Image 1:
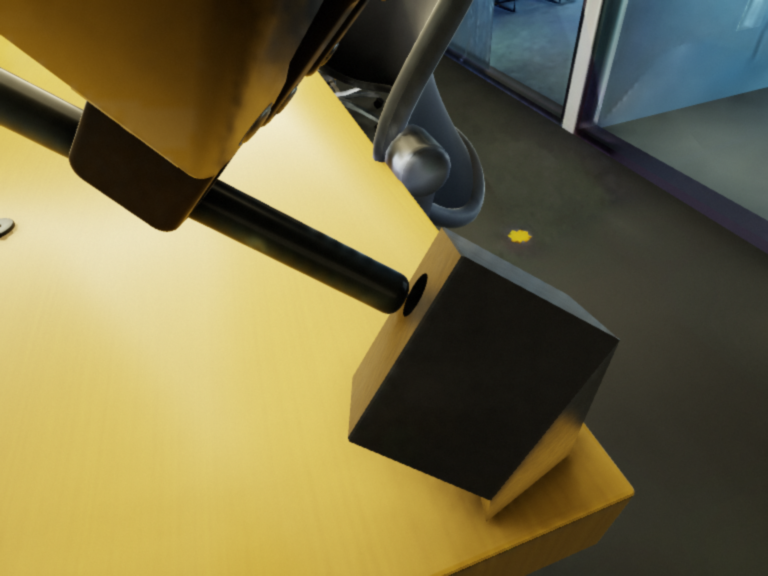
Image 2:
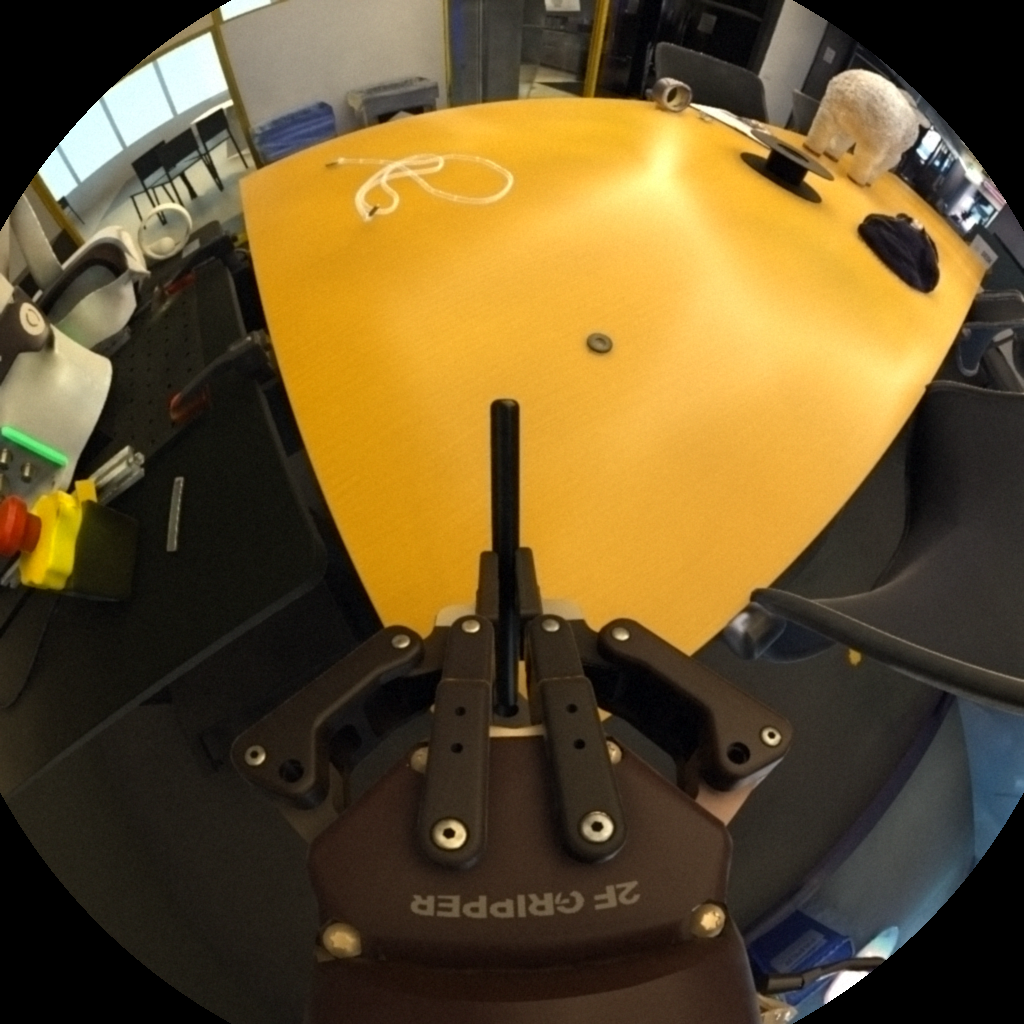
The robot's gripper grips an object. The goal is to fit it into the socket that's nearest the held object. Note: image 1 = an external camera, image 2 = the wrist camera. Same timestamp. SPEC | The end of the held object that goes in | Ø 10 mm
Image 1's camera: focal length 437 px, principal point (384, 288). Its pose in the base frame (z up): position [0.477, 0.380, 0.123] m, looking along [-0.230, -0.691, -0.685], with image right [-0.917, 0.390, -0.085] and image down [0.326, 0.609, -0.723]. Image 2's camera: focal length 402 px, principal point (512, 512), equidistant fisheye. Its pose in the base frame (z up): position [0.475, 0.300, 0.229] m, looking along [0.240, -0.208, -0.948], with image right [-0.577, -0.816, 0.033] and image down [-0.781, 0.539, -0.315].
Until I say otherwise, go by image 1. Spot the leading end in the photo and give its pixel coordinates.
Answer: (403, 298)
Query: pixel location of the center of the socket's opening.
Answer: (415, 294)
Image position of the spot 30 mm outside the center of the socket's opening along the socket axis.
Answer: (293, 233)
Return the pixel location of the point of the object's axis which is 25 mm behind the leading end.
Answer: (304, 249)
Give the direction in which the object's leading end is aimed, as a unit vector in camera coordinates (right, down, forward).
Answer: [0.88, 0.44, 0.20]
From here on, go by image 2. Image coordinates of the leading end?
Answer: (507, 702)
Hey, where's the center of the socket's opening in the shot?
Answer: (506, 709)
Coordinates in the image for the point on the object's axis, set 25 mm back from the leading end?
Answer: (506, 655)
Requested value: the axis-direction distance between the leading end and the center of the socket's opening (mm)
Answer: 1.4
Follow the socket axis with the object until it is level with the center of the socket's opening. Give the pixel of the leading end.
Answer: (507, 704)
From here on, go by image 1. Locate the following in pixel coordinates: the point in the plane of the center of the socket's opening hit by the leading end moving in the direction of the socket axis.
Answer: (408, 301)
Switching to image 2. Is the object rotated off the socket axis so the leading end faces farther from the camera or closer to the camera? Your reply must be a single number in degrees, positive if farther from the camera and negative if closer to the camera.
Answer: 0
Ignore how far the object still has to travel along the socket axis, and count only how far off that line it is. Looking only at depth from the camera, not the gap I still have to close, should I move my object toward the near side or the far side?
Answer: Toward the near side.
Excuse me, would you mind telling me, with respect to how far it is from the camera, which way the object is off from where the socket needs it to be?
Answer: Too far from the camera
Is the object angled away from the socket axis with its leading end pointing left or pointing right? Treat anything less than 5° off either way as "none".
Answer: none
